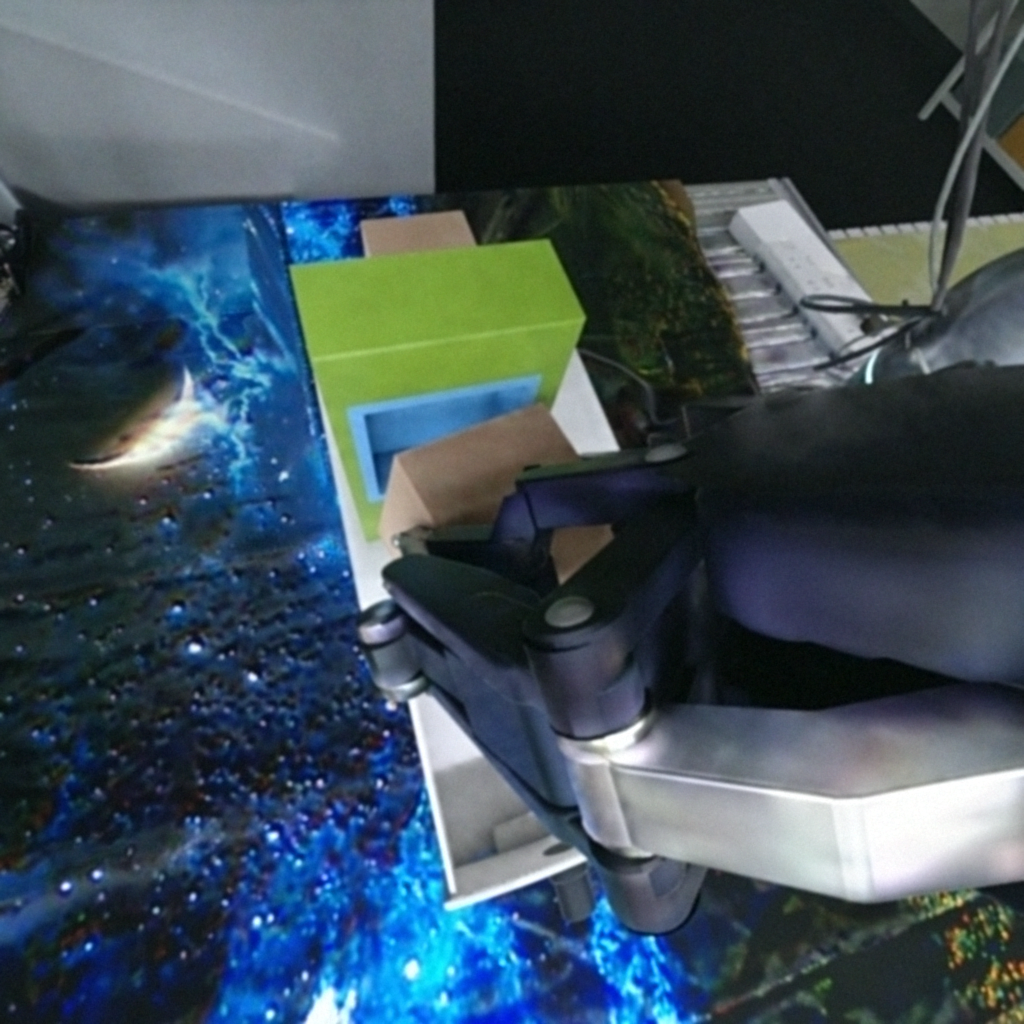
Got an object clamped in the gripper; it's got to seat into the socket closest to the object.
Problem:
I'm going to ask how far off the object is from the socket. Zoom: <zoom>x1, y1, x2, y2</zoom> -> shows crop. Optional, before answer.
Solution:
<zoom>280, 290, 620, 630</zoom>
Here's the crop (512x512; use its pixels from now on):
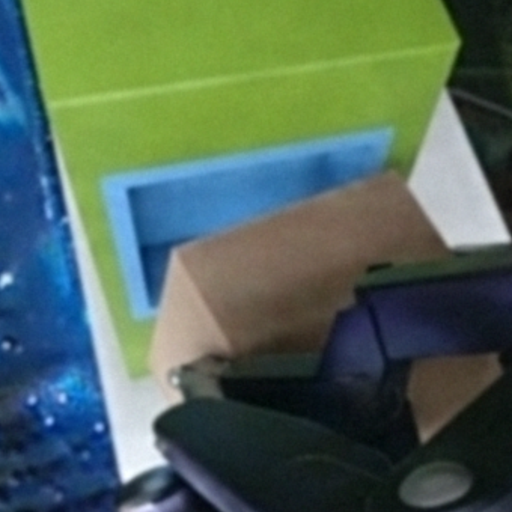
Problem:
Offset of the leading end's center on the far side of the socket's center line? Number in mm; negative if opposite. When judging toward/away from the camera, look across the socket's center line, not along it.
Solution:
-12.7
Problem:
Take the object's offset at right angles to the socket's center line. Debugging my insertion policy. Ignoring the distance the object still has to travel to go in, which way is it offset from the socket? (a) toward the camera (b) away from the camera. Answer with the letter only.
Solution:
a
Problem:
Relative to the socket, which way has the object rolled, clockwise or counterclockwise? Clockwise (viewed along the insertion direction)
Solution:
Clockwise
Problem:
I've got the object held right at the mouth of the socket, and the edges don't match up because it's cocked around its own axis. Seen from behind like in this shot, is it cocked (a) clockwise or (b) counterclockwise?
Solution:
a
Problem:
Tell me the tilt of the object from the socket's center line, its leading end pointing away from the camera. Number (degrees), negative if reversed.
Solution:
-7
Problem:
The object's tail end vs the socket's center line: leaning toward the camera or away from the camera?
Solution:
Away
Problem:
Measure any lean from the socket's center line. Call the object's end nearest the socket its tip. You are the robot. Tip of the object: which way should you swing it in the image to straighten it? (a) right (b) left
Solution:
a
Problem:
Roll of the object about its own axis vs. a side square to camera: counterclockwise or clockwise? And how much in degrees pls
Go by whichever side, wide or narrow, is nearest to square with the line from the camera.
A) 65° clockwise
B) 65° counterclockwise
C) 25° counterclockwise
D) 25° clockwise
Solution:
D
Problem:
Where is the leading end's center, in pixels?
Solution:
[262, 270]
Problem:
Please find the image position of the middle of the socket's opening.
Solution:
[249, 234]
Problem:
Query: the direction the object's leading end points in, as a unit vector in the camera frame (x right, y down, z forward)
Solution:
[-0.52, -0.83, 0.21]
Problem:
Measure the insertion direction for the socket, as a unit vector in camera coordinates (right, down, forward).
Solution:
[-0.31, -0.89, 0.35]
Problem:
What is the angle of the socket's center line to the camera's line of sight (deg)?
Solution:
60°
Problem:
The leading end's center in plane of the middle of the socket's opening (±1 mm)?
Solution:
No
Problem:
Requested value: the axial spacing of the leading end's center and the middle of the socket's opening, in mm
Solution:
17.7 mm
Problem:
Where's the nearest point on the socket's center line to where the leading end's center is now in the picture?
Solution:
[267, 292]
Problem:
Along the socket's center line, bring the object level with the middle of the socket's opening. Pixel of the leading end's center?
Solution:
[243, 210]
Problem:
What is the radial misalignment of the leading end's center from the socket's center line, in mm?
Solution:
12.7 mm
